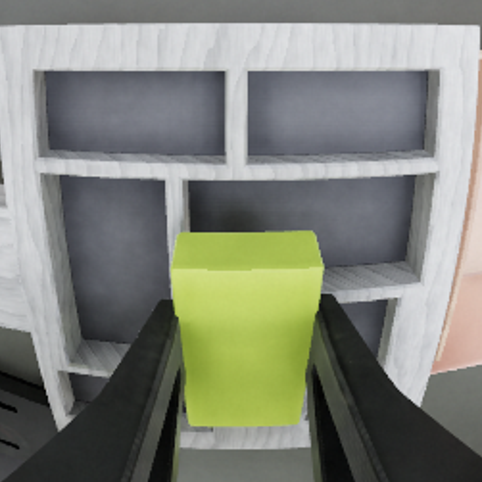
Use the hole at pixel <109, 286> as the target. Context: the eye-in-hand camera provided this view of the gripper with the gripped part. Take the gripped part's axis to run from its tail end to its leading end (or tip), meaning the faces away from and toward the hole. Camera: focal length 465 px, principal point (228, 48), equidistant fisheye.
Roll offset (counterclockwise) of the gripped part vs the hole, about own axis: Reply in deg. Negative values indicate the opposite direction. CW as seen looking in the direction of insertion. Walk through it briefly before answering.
Across its leading end, its midline runs from (184, 324) to (304, 322)
Matched to the hole, that would run from (184, 323) to (304, 323)
So it's rolled about 1° counterclockwise
=> 1
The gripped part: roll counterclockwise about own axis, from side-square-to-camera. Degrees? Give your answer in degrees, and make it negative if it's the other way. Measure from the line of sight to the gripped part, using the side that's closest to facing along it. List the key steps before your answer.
Across its leading end, its midline runs from (184, 324) to (304, 322)
Square to the camera, that would run from (184, 325) to (304, 321)
So it's rolled about 1° clockwise
=> -1
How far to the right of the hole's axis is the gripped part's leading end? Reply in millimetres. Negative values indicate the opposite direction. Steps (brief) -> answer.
Leading end at (244, 324), hole at (109, 286)
Gap along the axis ≈ 7.3 mm
Pushed straight in, it lands at (244, 308)
Its miss has a component of 137.5 px right
Scale that way ≈ 3.99 px/mm
Offset = 137.5 / 3.99 = 34.5 mm
=> 34.5
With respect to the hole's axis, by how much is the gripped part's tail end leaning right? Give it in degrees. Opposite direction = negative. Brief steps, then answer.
Leading end at (244, 324)
10 mm back along its center line: (245, 355)
If it were straight, that would be at (245, 350)
The difference has a component of 1.8 px right
At about 4.47 px/mm, that's 1.8 / 4.47 = 0.4 mm
Its tail end leans asin(0.4 / 10) = 2° that way, so its leading end points left
=> 2
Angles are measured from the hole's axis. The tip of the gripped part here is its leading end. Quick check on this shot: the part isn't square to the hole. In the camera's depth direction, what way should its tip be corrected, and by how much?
Away from the camera, 9°
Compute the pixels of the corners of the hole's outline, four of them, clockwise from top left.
(36, 171), (167, 179), (177, 377), (66, 364)
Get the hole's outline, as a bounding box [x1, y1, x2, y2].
[36, 171, 177, 377]
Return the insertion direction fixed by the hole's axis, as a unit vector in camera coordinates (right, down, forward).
[0.02, -0.06, 1.00]
